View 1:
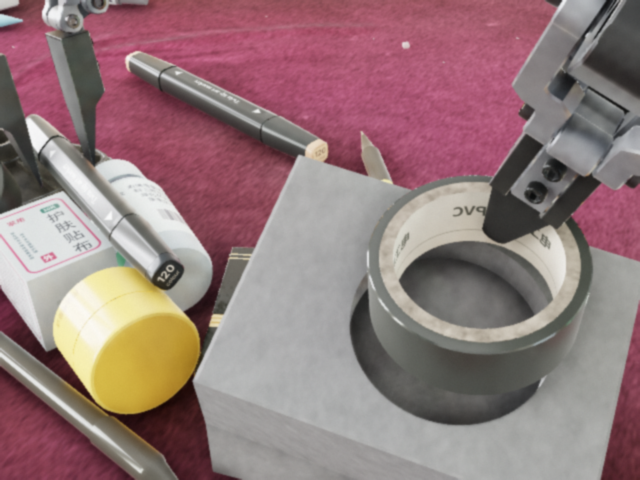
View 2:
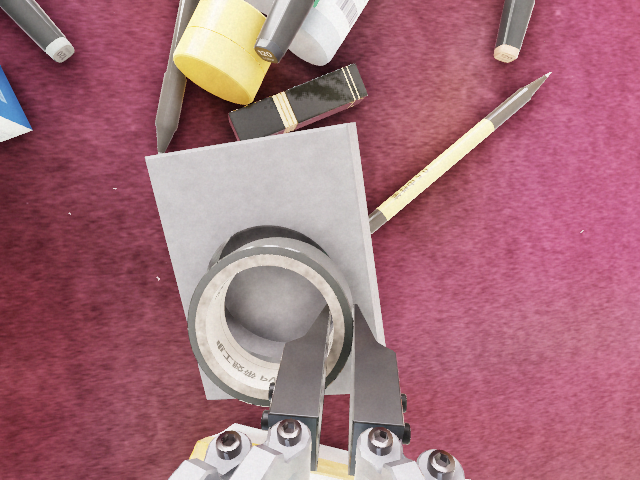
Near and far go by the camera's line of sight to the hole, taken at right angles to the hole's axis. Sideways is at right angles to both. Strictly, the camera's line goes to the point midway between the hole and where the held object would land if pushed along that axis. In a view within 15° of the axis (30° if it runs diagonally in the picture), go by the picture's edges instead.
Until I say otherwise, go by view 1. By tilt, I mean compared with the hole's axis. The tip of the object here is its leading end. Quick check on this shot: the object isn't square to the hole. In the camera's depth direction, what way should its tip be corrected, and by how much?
Away from the camera, 6°

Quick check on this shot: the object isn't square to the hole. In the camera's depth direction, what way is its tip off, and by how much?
Toward the camera, 6°

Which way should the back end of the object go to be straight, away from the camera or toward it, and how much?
Toward the camera, 6 degrees.

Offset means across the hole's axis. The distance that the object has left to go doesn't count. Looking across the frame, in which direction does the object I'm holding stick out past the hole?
To the right.

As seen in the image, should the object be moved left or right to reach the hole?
Left

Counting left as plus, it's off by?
-3 mm

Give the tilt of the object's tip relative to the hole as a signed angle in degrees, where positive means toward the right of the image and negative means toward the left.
+7°

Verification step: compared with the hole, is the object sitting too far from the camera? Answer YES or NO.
YES

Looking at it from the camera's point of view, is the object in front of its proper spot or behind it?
behind

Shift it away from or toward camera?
Toward
